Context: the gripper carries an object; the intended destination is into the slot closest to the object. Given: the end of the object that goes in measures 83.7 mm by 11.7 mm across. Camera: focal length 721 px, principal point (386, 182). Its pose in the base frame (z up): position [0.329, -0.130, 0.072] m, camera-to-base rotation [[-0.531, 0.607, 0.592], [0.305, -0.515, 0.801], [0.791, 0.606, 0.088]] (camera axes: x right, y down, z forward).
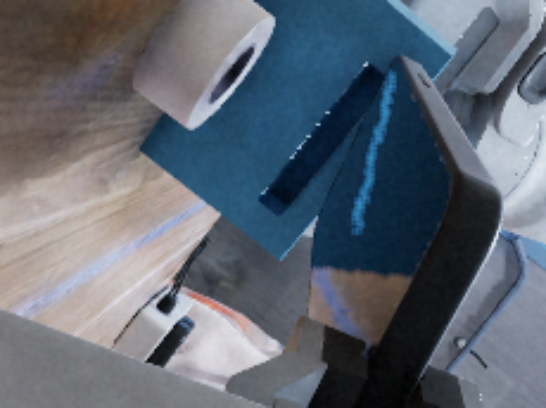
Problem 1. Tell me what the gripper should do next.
Swing the object's tail end 13 degrees to the left, pivoting on its leading end. Roll it 13 degrees clockwise, as seen from its tail end. Shift the object 23 mm to the left and 5 mm toward the bottom of the picture. Then slide it straight in.

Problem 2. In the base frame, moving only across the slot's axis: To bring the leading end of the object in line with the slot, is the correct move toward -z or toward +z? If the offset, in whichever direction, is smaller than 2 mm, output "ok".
-z

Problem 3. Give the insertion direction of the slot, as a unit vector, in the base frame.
[0.25, 0.97, 0.00]

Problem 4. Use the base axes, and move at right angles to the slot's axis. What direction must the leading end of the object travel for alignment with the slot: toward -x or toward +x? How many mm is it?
+x, 17 mm

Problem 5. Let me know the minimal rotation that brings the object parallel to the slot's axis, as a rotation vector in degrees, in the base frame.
[9, -2, 9]

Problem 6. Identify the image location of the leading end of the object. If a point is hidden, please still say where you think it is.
(365, 145)

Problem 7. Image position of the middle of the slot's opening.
(321, 143)

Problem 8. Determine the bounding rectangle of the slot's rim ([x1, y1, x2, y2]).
[257, 61, 392, 218]

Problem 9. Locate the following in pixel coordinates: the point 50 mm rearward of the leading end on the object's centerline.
(370, 184)

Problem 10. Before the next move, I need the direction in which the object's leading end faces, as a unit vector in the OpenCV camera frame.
[-0.06, -0.32, 0.94]

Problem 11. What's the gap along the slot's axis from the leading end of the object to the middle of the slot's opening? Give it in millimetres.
Hard to tell at this size: roughly 0 to 31 mm. A closer look would help.

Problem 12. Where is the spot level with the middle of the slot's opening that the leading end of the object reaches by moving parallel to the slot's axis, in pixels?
(371, 136)
